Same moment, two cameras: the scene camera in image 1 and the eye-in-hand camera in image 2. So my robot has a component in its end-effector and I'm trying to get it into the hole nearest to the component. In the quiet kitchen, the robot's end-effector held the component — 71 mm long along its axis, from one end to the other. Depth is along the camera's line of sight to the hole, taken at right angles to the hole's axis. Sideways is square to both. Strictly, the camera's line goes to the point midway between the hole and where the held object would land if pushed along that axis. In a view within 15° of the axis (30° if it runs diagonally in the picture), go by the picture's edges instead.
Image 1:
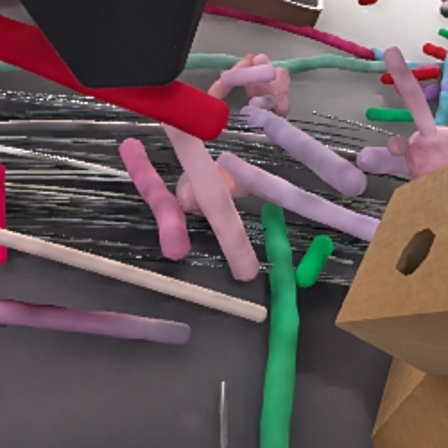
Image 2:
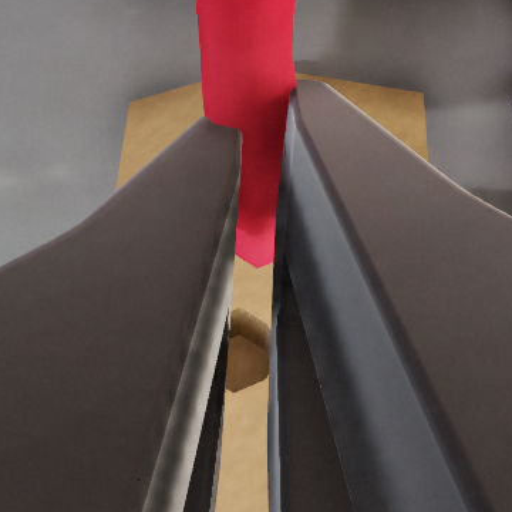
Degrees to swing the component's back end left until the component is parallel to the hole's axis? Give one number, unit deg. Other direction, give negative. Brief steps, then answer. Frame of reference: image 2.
Leading end at (259, 243)
30 mm back along its center line: (263, 58)
If it were straight, that would be at (266, 85)
The difference has a component of 2.7 px left
At about 14.66 px/mm, that's 2.7 / 14.66 = 0.2 mm
Its back end leans asin(0.2 / 30) = 0° that way
Final answer: 0
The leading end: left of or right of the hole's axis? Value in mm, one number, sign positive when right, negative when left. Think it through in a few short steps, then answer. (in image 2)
Leading end at (259, 243), hole at (237, 349)
Gap along the axis ≈ 34.5 mm
Pushed straight in, it lands at (255, 351)
Its miss has a component of 17.5 px right
Scale that way ≈ 8.84 px/mm
Offset = 17.5 / 8.84 = 2.0 mm
Final answer: 2.0
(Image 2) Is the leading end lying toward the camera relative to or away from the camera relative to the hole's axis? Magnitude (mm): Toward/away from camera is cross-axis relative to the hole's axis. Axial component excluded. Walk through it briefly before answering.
Image 2: leading end at (259, 243), hole at (237, 349)
Image 1: leading end at (226, 126), hole at (414, 252)
Let g be the gap along the axis, d the offset away from image 2's camera, and s the offset to the right in image 2
s ≈ 2.0 mm
In image 2 it looks 9.2 mm out along the axis: 0.27 g + 0.96 d - 0.02 s = 9.2
In image 1 it looks 32.1 mm out along the axis: 0.91 g + 0.22 d + 0.34 s = 32.1
Solving: g = 34.5 mm, d = -0.1 mm
Final answer: toward, 0.1 mm
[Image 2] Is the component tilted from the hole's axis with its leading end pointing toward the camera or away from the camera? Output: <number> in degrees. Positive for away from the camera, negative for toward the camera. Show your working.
If it were straight, the component would be seen about 21° from end-on
It's seen about 25° from end-on
Its back end leans 25 - 21 = 4° away from the camera, so its leading end points toward the camera
Final answer: -4
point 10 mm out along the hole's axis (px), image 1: (363, 219)
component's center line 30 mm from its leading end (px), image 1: (49, 50)
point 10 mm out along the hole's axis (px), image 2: (237, 323)
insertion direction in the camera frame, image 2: [0.00, 0.48, 0.87]
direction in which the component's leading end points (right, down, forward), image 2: [0.00, 0.55, 0.84]
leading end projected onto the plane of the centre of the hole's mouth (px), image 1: (415, 243)
